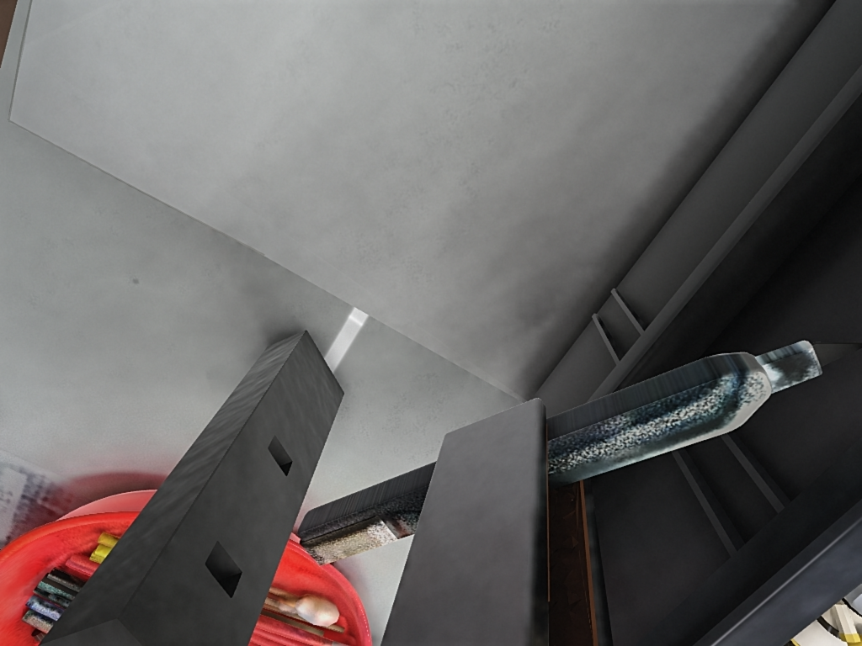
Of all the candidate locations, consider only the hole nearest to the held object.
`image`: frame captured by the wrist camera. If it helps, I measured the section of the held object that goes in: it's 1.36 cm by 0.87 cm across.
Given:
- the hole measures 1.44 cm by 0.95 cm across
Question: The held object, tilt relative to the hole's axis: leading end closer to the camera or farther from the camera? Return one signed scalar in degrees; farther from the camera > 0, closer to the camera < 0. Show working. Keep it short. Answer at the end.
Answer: If it were straight, the held object would be seen about 60° from end-on
It's seen about 49° from end-on
Its rear end leans 60 - 49 = 11° closer to the camera, so its leading end points farther from the camera
=> 11

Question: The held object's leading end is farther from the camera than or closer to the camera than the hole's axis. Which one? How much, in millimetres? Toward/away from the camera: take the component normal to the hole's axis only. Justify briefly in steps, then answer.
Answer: Leading end at x=310, y=540, hole at x=224, y=569
Gap along the axis ≈ 28.6 mm
Pushed straight in, it lands at x=229, y=569
Its miss has a component of 4.7 px farther from the camera
Scale that way ≈ 2.26 px/mm
Offset = 4.7 / 2.26 = 2.1 mm
=> 2.1 mm farther

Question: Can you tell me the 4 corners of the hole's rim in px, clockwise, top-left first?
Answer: x=217, y=540, x=243, y=573, x=231, y=599, x=204, y=564

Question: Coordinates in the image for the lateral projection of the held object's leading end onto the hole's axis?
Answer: x=306, y=540
